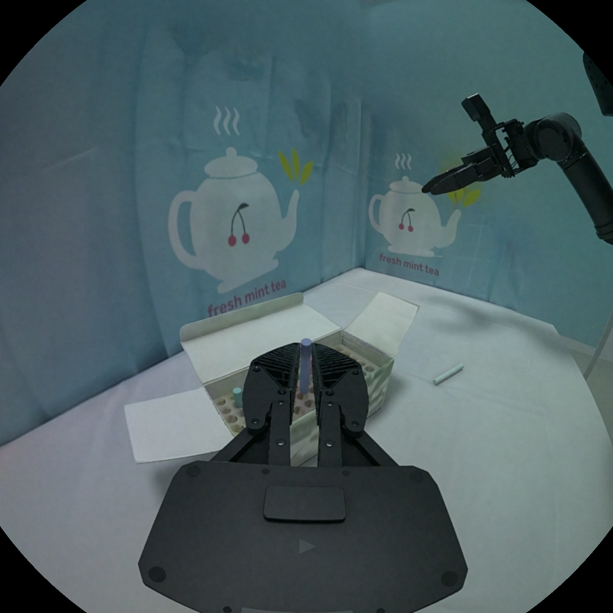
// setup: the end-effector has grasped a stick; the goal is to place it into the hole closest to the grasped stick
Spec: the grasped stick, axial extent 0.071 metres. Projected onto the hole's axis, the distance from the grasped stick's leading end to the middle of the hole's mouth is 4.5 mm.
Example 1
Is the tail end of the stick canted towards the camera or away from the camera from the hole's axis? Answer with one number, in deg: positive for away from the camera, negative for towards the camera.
-17
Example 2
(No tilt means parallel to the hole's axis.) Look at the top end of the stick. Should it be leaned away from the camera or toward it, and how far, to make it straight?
Away from the camera, 17 degrees
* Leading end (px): (304, 390)
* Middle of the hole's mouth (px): (303, 396)
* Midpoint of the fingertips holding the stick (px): (306, 348)
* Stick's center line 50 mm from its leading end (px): (305, 358)
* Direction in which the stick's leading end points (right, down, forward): [-0.03, 0.74, 0.67]
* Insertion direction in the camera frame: [-0.02, 0.90, 0.43]
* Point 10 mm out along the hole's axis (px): (303, 388)
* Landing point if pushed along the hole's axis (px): (304, 393)
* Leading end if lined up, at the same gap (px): (303, 393)
